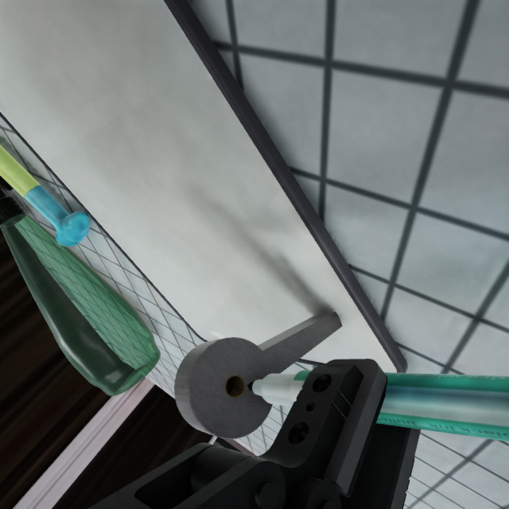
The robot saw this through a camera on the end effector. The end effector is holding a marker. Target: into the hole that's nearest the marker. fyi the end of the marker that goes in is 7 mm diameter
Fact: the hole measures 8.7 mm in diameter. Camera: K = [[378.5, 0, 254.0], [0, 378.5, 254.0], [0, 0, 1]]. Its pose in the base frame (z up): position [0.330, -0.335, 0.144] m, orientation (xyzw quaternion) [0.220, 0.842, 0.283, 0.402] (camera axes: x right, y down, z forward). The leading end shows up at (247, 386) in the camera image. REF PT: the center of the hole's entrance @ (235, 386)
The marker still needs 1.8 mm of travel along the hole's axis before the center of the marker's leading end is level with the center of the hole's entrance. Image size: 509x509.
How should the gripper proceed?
Swing the marker's rear end 11 deg toward the viewer, pivoting on its leading end. Move the marker 5.5 mm toward the viewer. Then slide it straight in.
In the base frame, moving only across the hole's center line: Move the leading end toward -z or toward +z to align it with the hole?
+z
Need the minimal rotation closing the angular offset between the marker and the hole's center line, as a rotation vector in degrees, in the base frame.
[-1, 6, 9]
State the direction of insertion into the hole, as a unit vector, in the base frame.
[0.99, 0.16, 0.00]
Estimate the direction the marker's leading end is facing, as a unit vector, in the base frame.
[1.00, 0.00, 0.10]
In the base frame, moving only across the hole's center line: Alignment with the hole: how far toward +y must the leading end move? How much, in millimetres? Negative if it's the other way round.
-4.3
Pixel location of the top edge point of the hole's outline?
(235, 376)
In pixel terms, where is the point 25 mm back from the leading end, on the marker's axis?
(286, 389)
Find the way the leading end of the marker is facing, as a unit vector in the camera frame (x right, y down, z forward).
[-0.63, 0.21, 0.75]
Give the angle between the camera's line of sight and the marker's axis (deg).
38 deg
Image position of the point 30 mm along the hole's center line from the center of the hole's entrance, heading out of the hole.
(269, 388)
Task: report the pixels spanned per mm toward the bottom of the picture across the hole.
2.4
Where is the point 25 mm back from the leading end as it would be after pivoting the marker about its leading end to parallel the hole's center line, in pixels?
(277, 388)
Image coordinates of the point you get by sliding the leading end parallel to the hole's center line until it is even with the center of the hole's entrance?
(246, 386)
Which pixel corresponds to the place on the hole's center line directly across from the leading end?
(236, 386)
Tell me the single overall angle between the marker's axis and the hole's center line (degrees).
11 deg
